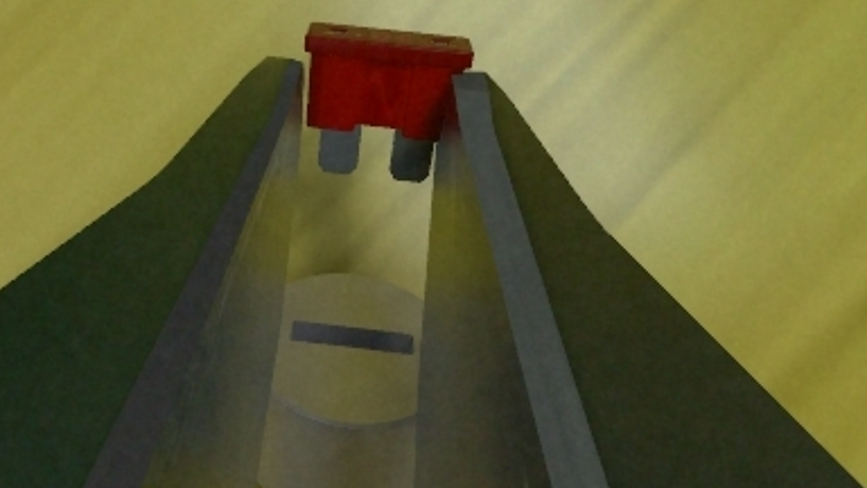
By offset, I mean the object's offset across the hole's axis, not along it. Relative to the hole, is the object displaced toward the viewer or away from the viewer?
Toward the viewer
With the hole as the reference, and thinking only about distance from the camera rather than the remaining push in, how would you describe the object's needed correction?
Further from the camera
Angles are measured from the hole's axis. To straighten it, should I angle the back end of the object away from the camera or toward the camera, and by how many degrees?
Away from the camera, 5 degrees
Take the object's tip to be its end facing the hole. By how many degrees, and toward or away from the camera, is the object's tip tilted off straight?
5 degrees, away from the camera.
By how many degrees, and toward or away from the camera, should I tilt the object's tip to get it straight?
5 degrees, toward the camera.
